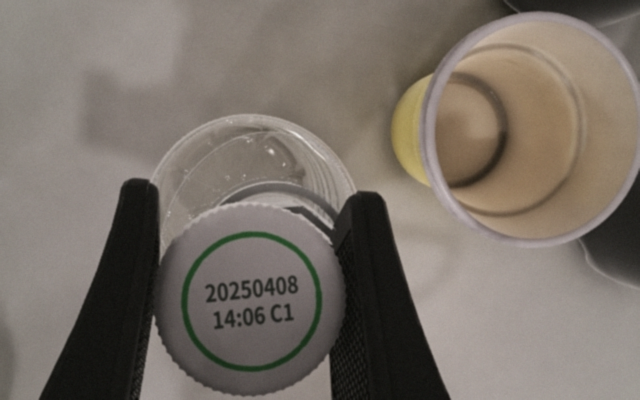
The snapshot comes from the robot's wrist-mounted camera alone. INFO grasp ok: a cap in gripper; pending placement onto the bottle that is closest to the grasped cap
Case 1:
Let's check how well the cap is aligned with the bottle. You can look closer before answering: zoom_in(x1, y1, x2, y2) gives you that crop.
zoom_in(100, 70, 430, 400)
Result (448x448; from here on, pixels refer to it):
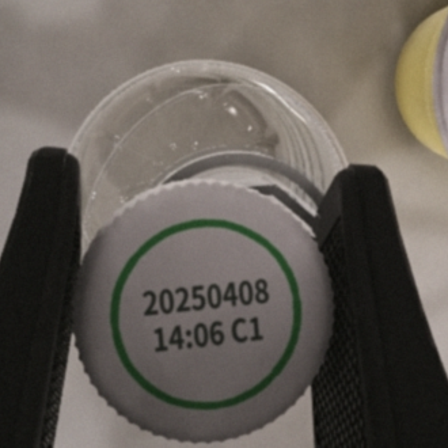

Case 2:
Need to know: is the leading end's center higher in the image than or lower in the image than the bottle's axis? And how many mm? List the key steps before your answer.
Leading end at (198, 298), bottle at (247, 276)
Gap along the axis ≈ 3.0 mm
Pushed straight on, it lands at (197, 294)
Its miss has a component of 15.6 px down in the image
Scale that way ≈ 7.41 px/mm
Offset = 15.6 / 7.41 = 2.1 mm
Answer: lower, 2.1 mm

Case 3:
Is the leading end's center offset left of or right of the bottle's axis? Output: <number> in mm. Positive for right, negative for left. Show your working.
Leading end at (198, 298), bottle at (247, 276)
Gap along the axis ≈ 3.0 mm
Pushed straight on, it lands at (197, 294)
Its miss has a component of 50.7 px left
Scale that way ≈ 7.51 px/mm
Offset = 50.7 / 7.51 = 6.8 mm
Answer: -6.8

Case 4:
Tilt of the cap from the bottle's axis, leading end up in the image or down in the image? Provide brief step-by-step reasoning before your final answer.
Leading end at (198, 298)
10 mm back along its center line: (204, 309)
If it were straight, that would be at (204, 316)
The difference has a component of 7.0 px up in the image
At about 8.2 px/mm, that's 7.0 / 8.2 = 0.9 mm
Its tail end leans asin(0.9 / 10) = 5° that way, so its leading end points down in the image
Answer: down
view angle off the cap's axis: 8°
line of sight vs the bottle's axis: 13°
